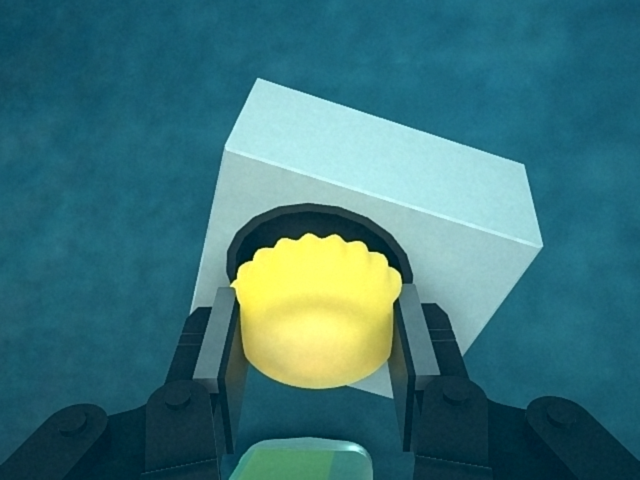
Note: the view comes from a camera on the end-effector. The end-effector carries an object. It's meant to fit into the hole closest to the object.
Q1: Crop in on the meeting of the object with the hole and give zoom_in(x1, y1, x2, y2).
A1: zoom_in(200, 100, 490, 390)
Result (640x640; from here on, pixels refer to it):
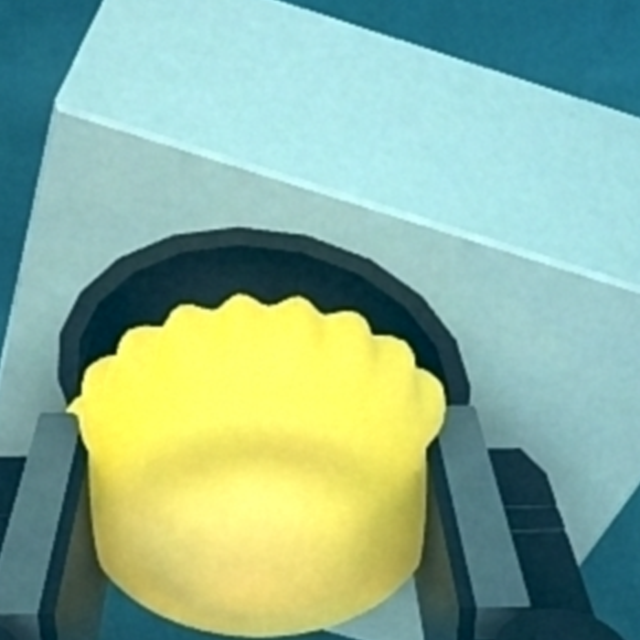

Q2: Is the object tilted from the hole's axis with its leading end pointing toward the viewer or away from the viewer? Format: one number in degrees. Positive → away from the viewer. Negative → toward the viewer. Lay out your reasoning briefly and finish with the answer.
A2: If it were straight, the object would be seen about 46° from end-on
It's seen about 45° from end-on
Its back end leans 46 - 45 = 1° toward the viewer, so its leading end points away from the viewer
=> 1

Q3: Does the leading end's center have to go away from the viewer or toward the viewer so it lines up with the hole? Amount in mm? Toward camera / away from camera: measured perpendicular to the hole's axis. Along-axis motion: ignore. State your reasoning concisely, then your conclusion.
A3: Leading end at (259, 426), hole at (260, 394)
Gap along the axis ≈ 7.6 mm
Pushed straight in, it lands at (267, 384)
Its miss has a component of 11.8 px toward the viewer
Scale that way ≈ 5.65 px/mm
Offset = 11.8 / 5.65 = 2.1 mm
=> away, 2.1 mm

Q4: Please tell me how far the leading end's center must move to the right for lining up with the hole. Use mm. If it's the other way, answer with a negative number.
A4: -0.6

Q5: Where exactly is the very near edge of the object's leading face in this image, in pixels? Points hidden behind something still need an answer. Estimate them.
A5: (286, 286)

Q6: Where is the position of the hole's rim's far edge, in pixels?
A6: (237, 515)

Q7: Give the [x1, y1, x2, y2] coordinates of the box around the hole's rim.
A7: [78, 244, 448, 518]

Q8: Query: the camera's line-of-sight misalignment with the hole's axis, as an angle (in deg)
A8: 45 deg

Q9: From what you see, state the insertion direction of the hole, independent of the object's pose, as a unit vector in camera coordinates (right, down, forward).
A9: [0.13, -0.64, 0.76]

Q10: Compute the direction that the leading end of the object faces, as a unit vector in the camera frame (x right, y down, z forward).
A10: [0.00, -0.64, 0.76]

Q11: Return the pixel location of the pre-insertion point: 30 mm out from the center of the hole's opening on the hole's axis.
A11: (224, 582)

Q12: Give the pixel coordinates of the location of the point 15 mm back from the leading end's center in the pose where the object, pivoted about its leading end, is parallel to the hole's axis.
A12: (242, 520)

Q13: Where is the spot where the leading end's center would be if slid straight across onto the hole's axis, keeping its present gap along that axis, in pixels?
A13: (252, 437)
